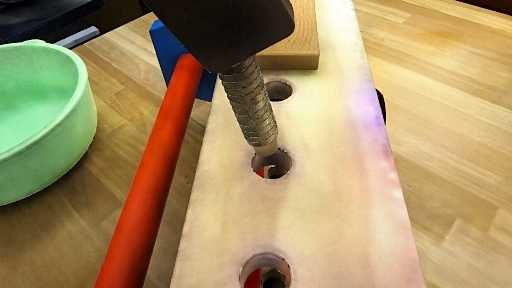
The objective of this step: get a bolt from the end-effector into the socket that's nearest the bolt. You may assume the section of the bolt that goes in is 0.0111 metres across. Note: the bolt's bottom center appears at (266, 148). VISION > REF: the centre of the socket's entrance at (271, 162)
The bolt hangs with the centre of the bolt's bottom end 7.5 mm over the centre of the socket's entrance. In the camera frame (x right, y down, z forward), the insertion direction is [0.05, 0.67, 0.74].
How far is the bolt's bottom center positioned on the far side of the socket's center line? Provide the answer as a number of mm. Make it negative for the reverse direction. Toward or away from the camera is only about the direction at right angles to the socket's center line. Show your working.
Bottom at (266, 148), socket at (271, 162)
Gap along the axis ≈ 7.5 mm
Pushed straight in, it lands at (267, 161)
Its miss has a component of 0.6 px further from the camera
Scale that way ≈ 2.18 px/mm
Offset = 0.6 / 2.18 = 0.3 mm
Final answer: 0.3

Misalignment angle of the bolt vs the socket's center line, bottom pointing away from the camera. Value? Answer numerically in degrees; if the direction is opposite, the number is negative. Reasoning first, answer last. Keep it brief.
Bottom at (266, 148)
30 mm back along its center line: (242, 80)
If it were straight, that would be at (263, 76)
The difference has a component of 1.3 px nearer to the camera
At about 2.22 px/mm, that's 1.3 / 2.22 = 0.6 mm
Its rear end leans asin(0.6 / 30) = 1° that way, so its bottom points further from the camera
Final answer: 1

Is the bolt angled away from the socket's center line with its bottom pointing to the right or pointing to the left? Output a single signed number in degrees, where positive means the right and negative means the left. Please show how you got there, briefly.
Bottom at (266, 148)
30 mm back along its center line: (242, 80)
If it were straight, that would be at (263, 76)
The difference has a component of 21.7 px to the left
At about 3.61 px/mm, that's 21.7 / 3.61 = 6.0 mm
Its rear end leans asin(6.0 / 30) = 12° that way, so its bottom points to the right
Final answer: 12

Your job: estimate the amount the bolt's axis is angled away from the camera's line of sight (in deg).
42

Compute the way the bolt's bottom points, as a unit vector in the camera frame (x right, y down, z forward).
[0.25, 0.64, 0.73]
